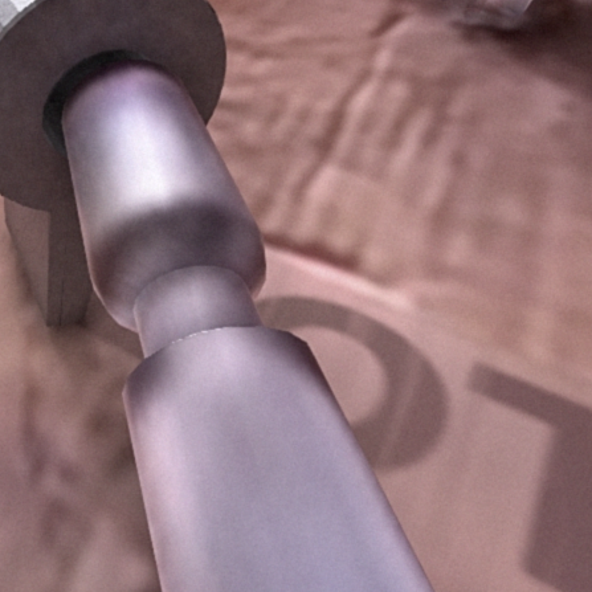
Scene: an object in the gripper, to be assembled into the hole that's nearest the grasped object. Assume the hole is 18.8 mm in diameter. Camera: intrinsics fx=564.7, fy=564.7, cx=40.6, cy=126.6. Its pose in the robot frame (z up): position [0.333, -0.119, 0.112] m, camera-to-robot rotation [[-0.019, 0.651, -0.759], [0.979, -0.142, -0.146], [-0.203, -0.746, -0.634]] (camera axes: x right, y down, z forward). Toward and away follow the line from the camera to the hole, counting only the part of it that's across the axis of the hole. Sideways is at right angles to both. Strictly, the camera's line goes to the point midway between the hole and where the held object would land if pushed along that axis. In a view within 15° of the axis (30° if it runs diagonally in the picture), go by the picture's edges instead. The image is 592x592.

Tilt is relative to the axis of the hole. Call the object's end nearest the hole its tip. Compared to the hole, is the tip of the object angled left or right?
Right.
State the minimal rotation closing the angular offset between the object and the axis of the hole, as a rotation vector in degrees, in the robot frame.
[-1, 2, 14]
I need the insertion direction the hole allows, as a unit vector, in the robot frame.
[-0.94, -0.35, 0.00]
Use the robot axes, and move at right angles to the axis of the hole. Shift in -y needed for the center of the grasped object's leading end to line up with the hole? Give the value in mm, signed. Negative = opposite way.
2
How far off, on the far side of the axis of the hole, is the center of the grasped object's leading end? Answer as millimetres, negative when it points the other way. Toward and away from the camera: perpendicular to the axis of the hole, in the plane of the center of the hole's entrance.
0
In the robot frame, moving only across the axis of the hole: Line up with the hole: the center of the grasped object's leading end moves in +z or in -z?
-z
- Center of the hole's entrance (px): x=103, y=107
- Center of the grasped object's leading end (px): x=124, y=111
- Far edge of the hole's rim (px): x=132, y=143
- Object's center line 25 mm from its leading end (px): x=170, y=248
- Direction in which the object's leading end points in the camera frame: [-0.08, -0.60, 0.80]
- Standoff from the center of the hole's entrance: 3 mm
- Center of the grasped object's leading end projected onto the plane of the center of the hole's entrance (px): x=114, y=99
